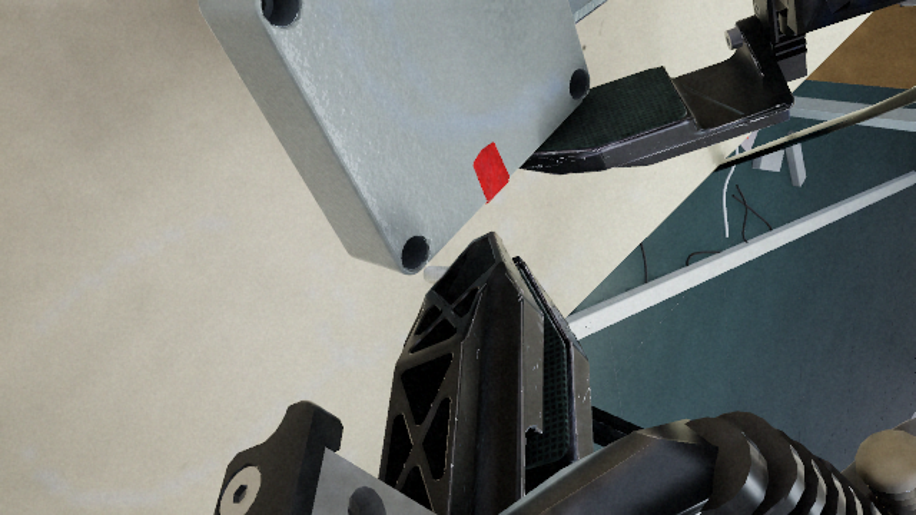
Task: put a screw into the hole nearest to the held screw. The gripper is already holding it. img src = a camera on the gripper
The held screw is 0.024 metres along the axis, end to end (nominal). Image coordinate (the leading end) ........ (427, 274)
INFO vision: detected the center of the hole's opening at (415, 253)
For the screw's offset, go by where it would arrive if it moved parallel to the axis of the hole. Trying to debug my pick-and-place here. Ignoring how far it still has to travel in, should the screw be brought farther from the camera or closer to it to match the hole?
Closer
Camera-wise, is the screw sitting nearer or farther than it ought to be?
farther
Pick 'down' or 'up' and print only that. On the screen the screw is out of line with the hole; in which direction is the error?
down
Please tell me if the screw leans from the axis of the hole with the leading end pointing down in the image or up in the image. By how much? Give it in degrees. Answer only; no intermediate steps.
12° down
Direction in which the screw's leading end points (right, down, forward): [-0.79, -0.05, 0.62]
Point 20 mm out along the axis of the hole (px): (479, 275)
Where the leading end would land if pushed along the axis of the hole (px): (422, 272)
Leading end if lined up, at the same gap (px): (420, 254)
